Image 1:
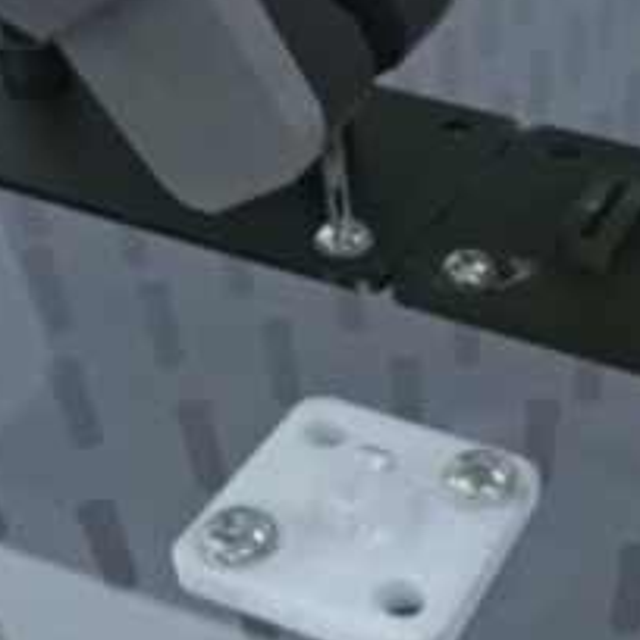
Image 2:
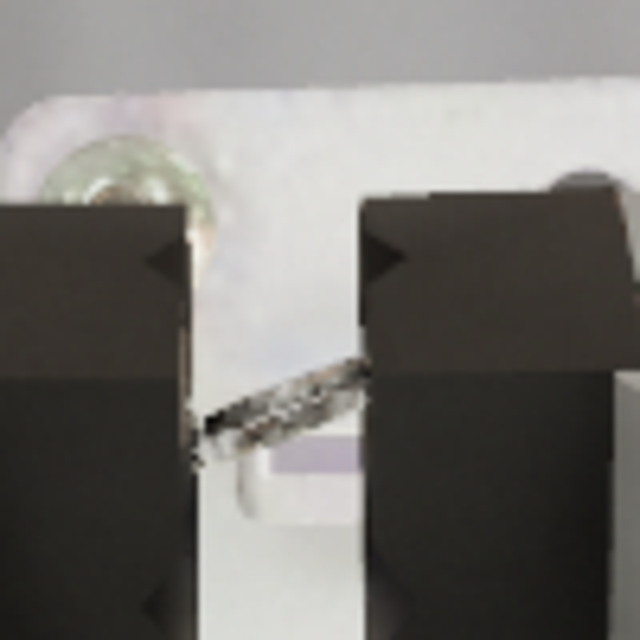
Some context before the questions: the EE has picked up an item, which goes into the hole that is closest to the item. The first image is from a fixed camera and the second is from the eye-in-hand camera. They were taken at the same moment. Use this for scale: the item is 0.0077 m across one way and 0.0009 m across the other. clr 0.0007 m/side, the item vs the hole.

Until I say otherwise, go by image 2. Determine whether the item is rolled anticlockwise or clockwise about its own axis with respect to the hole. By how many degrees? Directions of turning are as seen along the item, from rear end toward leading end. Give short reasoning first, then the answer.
Across its leading end, its midline runs from (218, 455) to (343, 407)
Matched to the hole, that would run from (214, 432) to (348, 430)
So it's rolled about 20° anticlockwise
Answer: 20° anticlockwise

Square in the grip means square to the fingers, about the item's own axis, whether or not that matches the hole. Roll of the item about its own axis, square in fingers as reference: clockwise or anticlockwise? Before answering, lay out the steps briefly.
Across its leading end, its midline runs from (218, 455) to (343, 407)
Square in the fingers, that would run from (214, 432) to (348, 430)
So it's rolled about 20° anticlockwise
Answer: Anticlockwise

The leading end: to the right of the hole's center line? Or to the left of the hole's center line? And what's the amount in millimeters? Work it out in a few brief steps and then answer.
Leading end at (281, 431), hole at (352, 453)
Gap along the axis ≈ 34.8 mm
Pushed straight in, it lands at (343, 446)
Its miss has a component of 8.9 px to the left
Scale that way ≈ 19.12 px/mm
Offset = 8.9 / 19.12 = 0.5 mm
Answer: 0.5 mm left
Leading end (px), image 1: (345, 245)
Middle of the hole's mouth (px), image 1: (362, 476)
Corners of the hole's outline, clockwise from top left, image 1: (371, 452), (385, 457), (352, 501), (337, 496)
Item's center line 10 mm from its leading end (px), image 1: (333, 163)
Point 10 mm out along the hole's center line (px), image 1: (356, 419)
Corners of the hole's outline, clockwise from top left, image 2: (259, 433), (445, 429), (446, 473), (260, 477)
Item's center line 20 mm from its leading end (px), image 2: (280, 413)
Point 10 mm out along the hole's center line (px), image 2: (337, 450)
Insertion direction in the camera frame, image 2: [0.12, 0.17, 0.98]
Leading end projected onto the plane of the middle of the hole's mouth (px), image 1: (366, 475)
